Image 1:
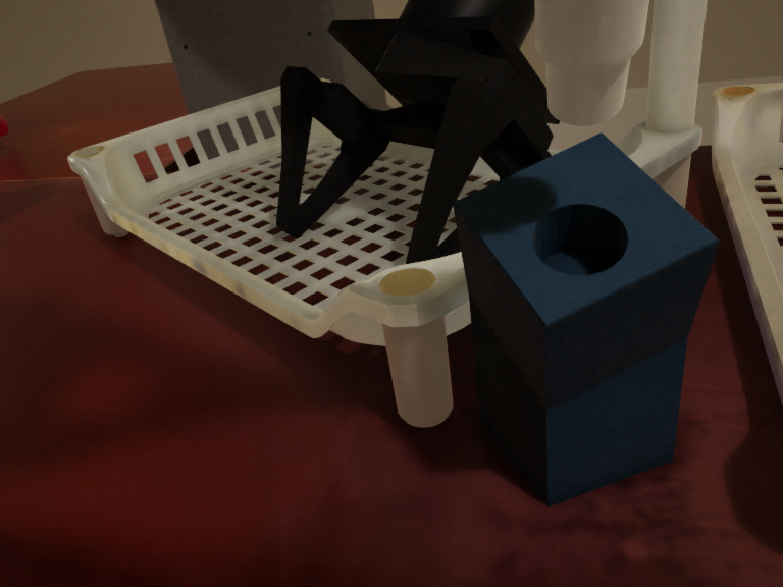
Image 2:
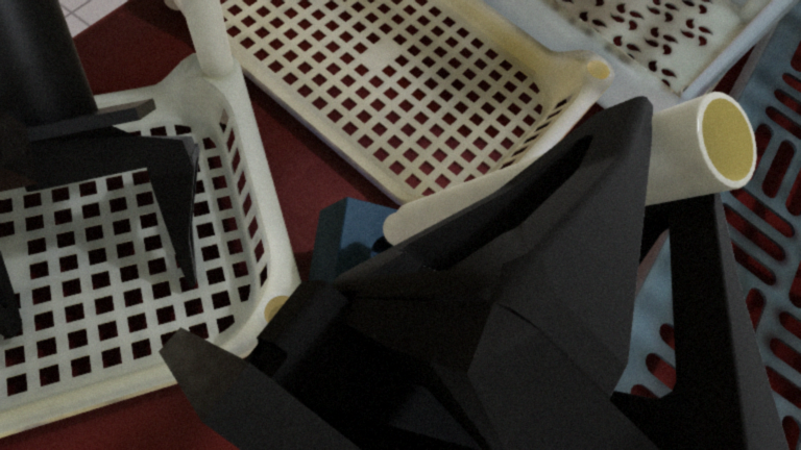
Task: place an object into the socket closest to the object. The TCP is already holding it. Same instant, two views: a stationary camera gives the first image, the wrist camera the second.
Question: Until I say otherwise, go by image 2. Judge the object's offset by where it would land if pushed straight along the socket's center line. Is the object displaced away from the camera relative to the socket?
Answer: No

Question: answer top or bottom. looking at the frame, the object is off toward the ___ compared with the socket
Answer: top

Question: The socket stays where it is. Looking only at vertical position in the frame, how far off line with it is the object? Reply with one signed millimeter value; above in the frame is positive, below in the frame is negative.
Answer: +11.0 mm

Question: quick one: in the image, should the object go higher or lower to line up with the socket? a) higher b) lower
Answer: b
